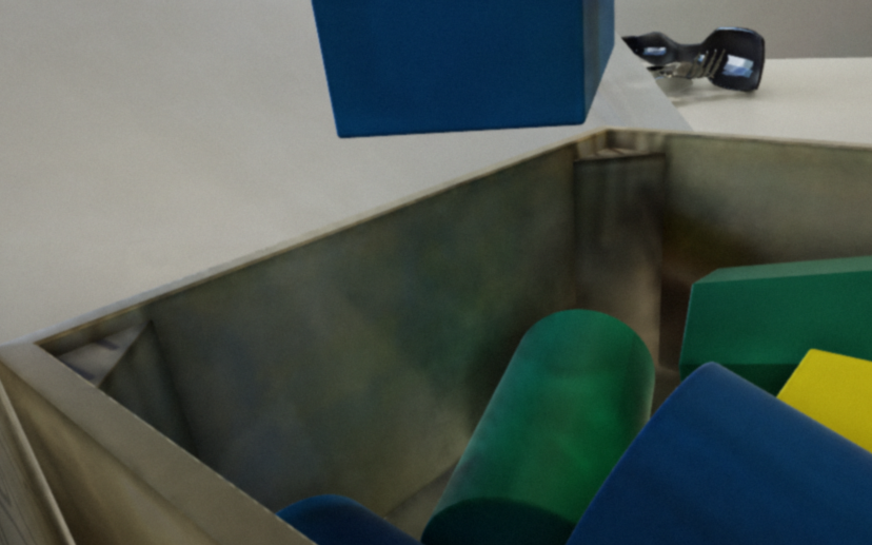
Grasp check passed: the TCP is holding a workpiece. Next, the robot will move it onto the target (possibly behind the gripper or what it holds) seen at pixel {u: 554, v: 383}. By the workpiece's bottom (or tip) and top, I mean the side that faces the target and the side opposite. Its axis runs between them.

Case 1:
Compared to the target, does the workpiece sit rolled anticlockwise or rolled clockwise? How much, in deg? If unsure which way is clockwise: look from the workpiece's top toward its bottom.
4 degrees anticlockwise
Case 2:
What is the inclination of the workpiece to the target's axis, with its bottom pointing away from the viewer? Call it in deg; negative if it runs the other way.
2
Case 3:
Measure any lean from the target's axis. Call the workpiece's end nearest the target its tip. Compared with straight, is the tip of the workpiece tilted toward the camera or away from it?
The tip is tilted 2° away from the camera.
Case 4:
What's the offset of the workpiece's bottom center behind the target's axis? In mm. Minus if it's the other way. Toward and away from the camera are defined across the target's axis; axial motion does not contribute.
9.2
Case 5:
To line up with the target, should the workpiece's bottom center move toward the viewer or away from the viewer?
toward
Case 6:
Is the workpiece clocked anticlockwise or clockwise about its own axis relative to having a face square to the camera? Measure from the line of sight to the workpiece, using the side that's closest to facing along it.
clockwise
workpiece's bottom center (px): (503, 84)
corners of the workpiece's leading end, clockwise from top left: (336, 139), (457, 60), (614, 47), (585, 126)
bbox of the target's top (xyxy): [474, 307, 607, 500]
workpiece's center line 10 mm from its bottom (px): (498, 10)
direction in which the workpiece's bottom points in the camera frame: [0.11, 0.87, 0.48]
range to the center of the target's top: 11.5 cm
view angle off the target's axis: 59 degrees
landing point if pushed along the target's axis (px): (518, 357)
